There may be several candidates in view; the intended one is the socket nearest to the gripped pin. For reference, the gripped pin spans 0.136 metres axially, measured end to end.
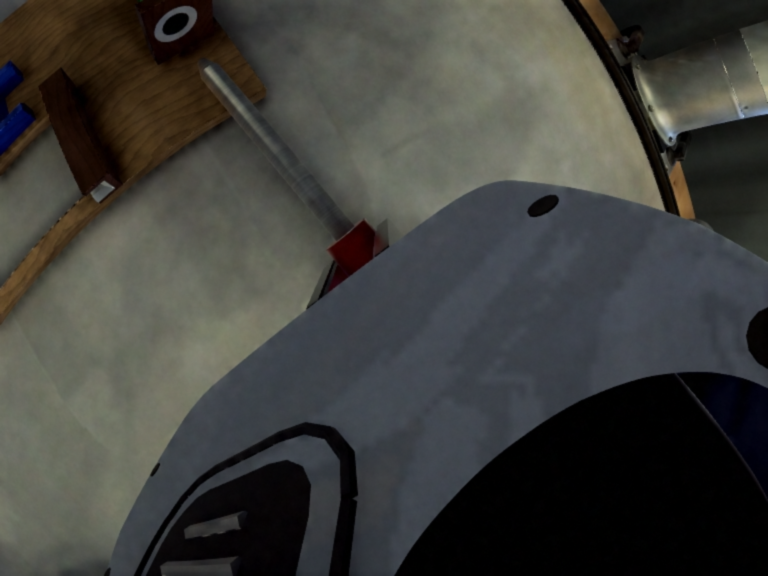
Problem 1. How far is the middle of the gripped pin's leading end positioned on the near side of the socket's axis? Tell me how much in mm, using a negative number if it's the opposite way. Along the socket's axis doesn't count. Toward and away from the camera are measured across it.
1
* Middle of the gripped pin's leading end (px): (200, 60)
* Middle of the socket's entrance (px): (175, 24)
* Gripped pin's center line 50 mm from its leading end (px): (268, 141)
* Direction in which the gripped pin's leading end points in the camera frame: [-0.62, -0.74, -0.26]
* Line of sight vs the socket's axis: 48°
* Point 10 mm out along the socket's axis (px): (184, 36)
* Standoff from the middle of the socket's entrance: 28 mm
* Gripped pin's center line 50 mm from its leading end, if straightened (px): (260, 147)
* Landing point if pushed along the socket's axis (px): (175, 23)
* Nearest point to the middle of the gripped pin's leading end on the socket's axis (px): (200, 61)
